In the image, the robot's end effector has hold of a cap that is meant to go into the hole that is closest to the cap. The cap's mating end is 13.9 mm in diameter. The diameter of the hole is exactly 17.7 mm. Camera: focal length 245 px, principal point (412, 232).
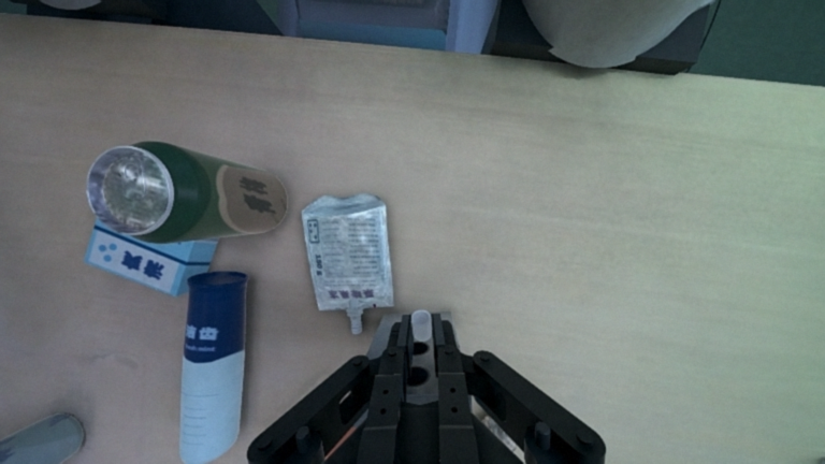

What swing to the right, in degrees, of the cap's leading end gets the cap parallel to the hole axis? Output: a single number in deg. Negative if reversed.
-1
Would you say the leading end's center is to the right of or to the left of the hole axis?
right
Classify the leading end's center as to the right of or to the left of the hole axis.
right
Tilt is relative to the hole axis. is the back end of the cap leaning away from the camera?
no
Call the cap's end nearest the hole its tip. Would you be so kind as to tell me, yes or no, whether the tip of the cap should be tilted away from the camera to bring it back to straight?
No
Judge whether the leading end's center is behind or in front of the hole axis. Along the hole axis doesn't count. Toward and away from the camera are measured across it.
in front
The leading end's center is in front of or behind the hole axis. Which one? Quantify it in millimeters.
6.4 mm in front
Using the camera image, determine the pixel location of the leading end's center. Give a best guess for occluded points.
(422, 334)
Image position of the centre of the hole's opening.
(416, 348)
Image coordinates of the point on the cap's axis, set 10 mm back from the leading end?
(421, 325)
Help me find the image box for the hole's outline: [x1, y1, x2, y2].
[404, 342, 428, 355]
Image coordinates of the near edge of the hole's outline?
(416, 354)
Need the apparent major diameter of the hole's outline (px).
23
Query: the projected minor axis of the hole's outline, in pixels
13
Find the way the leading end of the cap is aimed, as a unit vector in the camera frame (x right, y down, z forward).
[0.08, 0.88, 0.46]
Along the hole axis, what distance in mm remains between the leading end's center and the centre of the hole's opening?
13.6 mm
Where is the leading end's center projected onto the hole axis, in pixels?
(415, 331)
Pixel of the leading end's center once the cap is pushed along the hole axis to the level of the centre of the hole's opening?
(423, 352)
